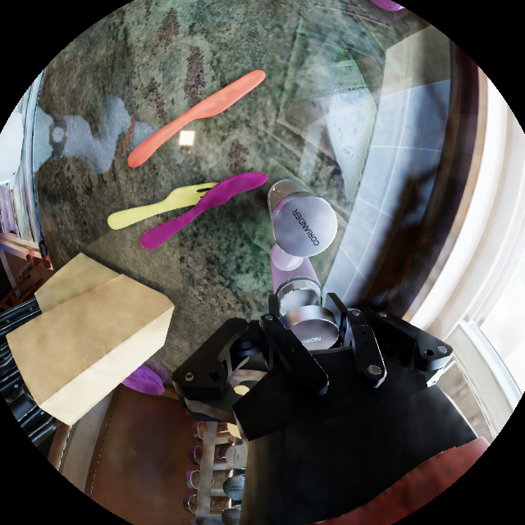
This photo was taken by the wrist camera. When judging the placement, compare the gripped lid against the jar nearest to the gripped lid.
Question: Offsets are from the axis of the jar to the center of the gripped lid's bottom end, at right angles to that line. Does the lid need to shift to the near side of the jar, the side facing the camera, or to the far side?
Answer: far
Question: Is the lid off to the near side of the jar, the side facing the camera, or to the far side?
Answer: near
